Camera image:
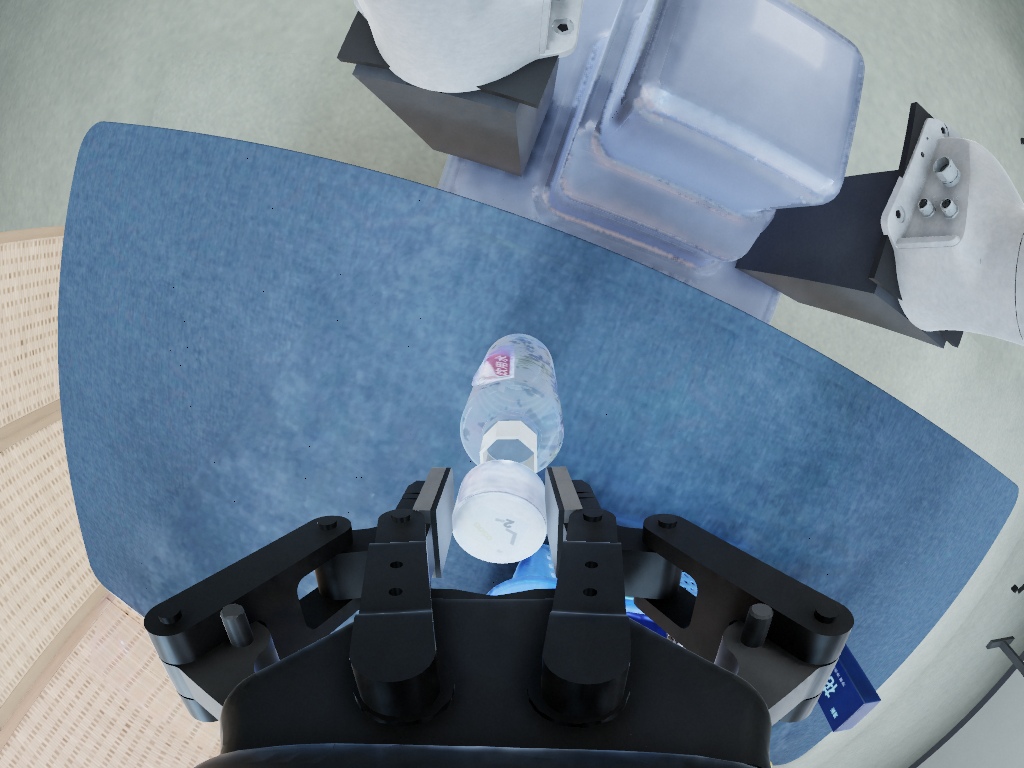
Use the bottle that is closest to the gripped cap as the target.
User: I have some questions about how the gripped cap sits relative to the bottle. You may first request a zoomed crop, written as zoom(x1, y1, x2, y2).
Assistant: zoom(420, 370, 610, 560)
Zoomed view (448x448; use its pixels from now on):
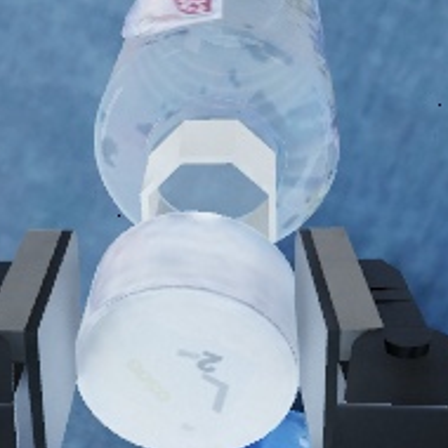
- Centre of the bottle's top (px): (208, 217)
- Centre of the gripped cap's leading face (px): (196, 294)
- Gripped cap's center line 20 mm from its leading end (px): (185, 373)
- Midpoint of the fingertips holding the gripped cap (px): (186, 308)
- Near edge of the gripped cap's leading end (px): (204, 208)
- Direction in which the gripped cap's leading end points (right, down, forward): [0.06, -0.37, 0.93]
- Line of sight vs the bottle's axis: 27°
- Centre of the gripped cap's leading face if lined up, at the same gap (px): (198, 312)
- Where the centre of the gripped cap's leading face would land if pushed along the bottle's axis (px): (206, 201)
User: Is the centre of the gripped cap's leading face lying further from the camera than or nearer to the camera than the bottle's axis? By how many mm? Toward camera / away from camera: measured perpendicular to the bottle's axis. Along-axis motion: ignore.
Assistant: Nearer, 3.4 mm
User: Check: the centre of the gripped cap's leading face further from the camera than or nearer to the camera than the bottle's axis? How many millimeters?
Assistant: Nearer, 3.4 mm
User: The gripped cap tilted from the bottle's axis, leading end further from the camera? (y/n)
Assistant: No
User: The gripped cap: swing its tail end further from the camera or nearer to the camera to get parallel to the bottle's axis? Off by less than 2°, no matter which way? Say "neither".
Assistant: Nearer
